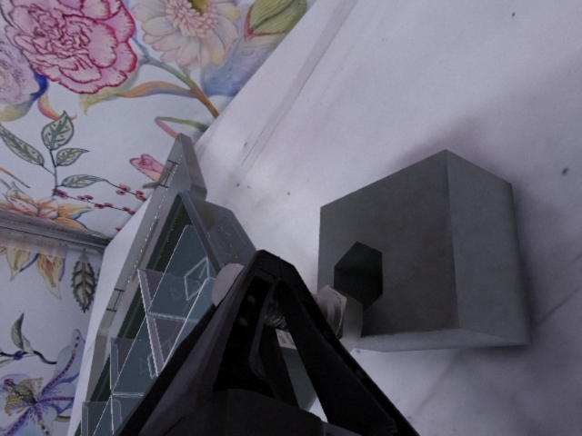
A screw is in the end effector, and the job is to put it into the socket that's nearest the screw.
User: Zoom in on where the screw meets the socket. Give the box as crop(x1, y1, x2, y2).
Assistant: crop(180, 136, 480, 436)
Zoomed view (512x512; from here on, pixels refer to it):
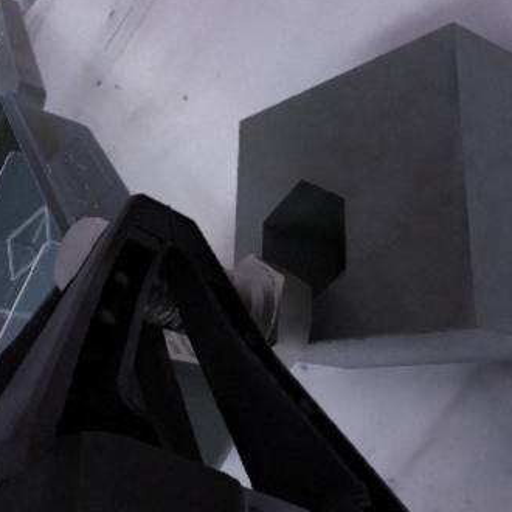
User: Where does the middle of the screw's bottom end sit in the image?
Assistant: (273, 325)
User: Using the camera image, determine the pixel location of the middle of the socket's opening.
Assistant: (301, 243)
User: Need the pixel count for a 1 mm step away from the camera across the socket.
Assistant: 3.0
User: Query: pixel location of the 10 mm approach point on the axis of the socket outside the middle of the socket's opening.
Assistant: (267, 235)
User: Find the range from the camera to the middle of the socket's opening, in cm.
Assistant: 17.7 cm
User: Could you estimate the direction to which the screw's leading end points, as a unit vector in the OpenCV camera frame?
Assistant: [0.78, 0.38, 0.49]
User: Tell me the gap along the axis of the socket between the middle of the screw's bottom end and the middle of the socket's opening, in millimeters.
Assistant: 6.1 mm
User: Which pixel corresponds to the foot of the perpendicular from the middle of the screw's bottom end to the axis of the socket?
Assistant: (280, 238)
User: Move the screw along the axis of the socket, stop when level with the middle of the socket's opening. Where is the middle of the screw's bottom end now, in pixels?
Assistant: (295, 329)
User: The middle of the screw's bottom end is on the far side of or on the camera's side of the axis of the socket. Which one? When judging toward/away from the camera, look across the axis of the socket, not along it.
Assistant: Camera's side
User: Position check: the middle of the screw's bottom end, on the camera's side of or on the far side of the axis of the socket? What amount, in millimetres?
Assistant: Camera's side, 3.3 mm
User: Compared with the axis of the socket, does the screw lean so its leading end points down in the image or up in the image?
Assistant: Down
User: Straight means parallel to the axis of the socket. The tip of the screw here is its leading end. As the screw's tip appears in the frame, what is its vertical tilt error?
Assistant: Tip tilted down
